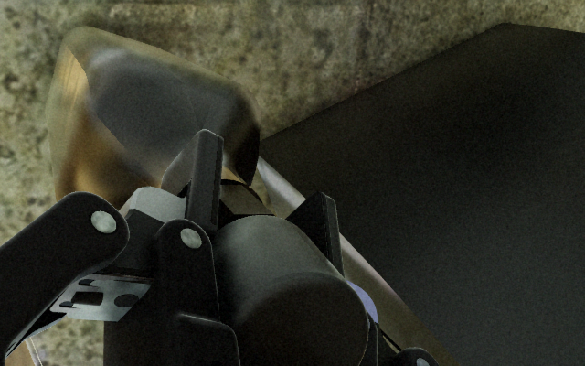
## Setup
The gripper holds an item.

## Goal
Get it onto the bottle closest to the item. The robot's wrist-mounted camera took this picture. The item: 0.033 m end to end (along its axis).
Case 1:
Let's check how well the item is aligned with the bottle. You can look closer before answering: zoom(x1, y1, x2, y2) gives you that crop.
zoom(130, 116, 380, 366)
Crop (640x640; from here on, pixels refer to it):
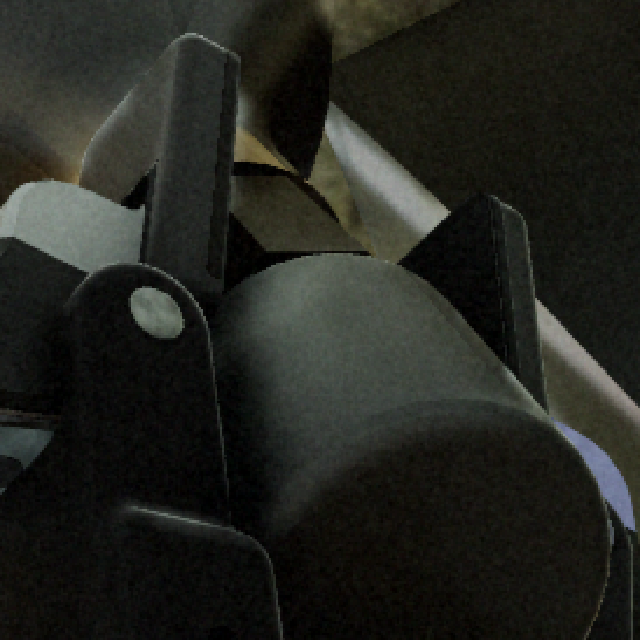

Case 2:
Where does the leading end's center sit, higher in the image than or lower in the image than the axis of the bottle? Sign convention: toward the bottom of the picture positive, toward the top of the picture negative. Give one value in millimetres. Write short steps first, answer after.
Leading end at x=316, y=402, bottle at x=305, y=370
Gap along the axis ≈ 1.9 mm
Pushed straight on, it lands at x=309, y=393
Its miss has a component of 24.0 px toward the bottom of the picture
Scale that way ≈ 9.75 px/mm
Offset = 24.0 / 9.75 = 2.5 mm
Answer: 2.5

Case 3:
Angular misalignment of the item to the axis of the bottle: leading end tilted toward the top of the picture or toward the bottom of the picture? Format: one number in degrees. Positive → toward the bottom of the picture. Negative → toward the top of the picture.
-2

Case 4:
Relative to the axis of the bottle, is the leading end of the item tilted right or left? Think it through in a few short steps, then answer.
Leading end at x=316, y=402
30 mm back along its center line: x=419, y=575
If it were straight, that would be at x=440, y=558
The difference has a component of 21.1 px left
At about 12.31 px/mm, that's 21.1 / 12.31 = 1.7 mm
Its rear end leans asin(1.7 / 30) = 3° that way, so its leading end points right
Answer: Right

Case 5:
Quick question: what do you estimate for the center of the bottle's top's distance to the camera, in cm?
15.1 cm

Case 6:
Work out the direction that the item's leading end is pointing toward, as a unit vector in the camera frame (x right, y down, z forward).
[-0.32, -0.31, 0.89]

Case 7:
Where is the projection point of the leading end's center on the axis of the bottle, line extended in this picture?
x=311, y=378

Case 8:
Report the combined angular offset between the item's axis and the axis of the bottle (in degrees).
4
